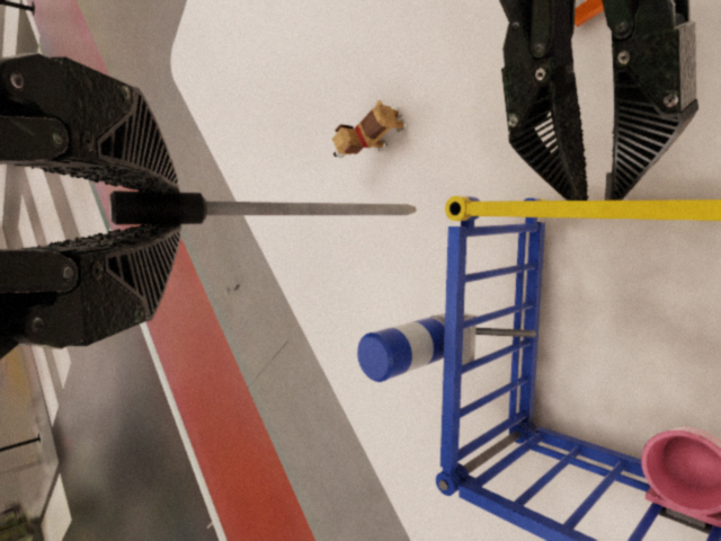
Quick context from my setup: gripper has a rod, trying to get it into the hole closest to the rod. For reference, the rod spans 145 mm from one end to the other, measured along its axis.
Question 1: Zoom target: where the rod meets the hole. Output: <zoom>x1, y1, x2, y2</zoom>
<zoom>350, 110, 500, 260</zoom>
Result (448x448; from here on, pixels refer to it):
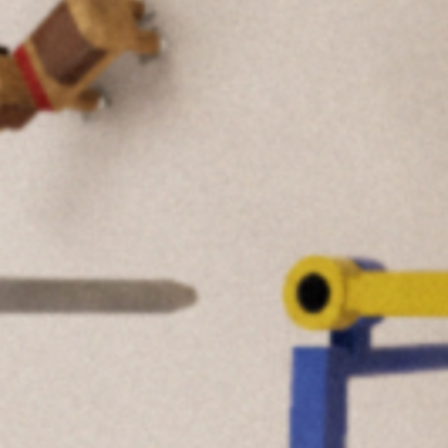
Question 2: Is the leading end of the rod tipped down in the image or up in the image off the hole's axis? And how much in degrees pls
1° down
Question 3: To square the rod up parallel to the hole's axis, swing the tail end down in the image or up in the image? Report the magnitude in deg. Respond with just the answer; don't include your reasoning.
1° down
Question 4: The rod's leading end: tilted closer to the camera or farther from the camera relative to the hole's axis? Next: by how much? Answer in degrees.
14° closer
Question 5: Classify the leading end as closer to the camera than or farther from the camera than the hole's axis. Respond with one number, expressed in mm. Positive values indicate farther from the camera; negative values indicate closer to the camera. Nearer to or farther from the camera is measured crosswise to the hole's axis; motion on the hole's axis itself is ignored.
8.9
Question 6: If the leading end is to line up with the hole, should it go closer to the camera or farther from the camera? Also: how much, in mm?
8.9 mm closer
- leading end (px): (191, 296)
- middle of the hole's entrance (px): (312, 293)
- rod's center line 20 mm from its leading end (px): (98, 296)
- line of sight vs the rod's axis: 53°
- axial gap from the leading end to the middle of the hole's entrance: 24.7 mm
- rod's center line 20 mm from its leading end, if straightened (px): (117, 297)
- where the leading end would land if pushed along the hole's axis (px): (273, 295)
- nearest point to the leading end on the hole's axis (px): (231, 294)
